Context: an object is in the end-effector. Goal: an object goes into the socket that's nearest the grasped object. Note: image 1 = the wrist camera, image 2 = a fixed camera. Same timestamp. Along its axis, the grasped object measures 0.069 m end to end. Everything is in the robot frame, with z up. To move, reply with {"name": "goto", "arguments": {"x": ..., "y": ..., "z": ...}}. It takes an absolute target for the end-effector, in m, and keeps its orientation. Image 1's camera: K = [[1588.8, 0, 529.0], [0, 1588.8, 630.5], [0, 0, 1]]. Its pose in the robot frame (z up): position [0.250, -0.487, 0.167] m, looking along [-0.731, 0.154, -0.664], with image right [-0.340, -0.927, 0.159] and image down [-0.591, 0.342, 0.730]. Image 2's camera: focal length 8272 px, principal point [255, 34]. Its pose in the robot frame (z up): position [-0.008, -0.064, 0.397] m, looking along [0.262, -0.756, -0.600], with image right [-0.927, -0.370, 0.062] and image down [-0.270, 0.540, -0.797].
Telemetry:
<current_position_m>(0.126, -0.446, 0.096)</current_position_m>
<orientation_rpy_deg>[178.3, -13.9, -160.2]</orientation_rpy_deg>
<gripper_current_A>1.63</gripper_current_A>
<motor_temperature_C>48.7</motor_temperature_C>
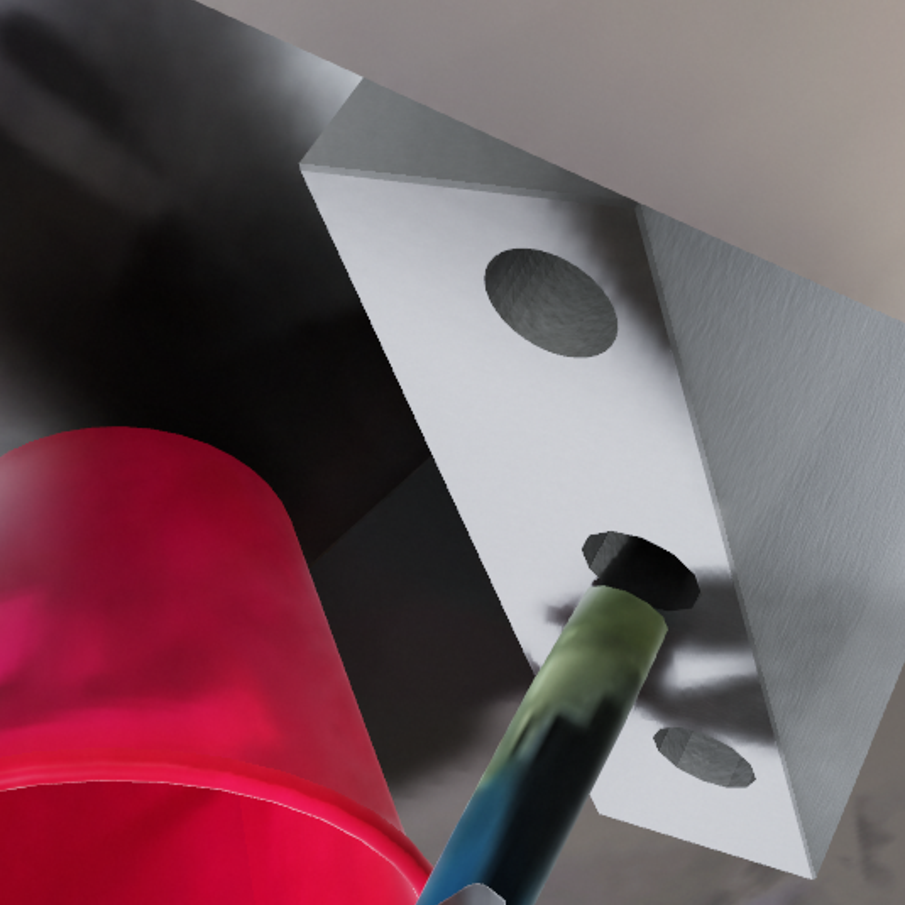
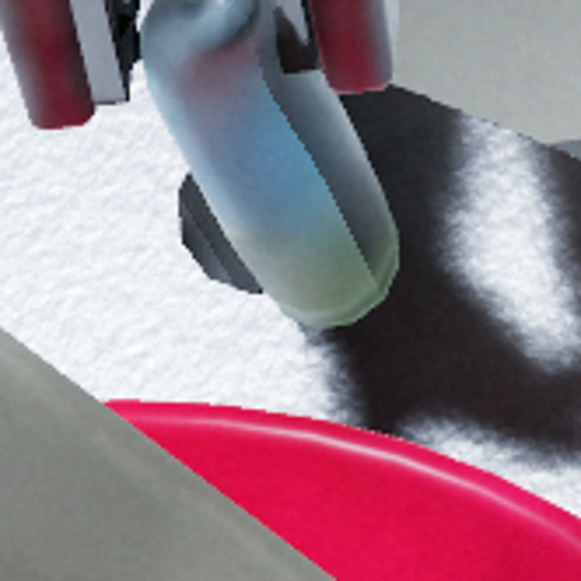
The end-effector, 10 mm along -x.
{"name": "goto", "arguments": {"x": 0.116, "y": -0.446, "z": 0.096}}

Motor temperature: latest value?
48.7 C

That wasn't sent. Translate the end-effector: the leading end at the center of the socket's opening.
{"name": "goto", "arguments": {"x": 0.132, "y": -0.449, "z": 0.097}}
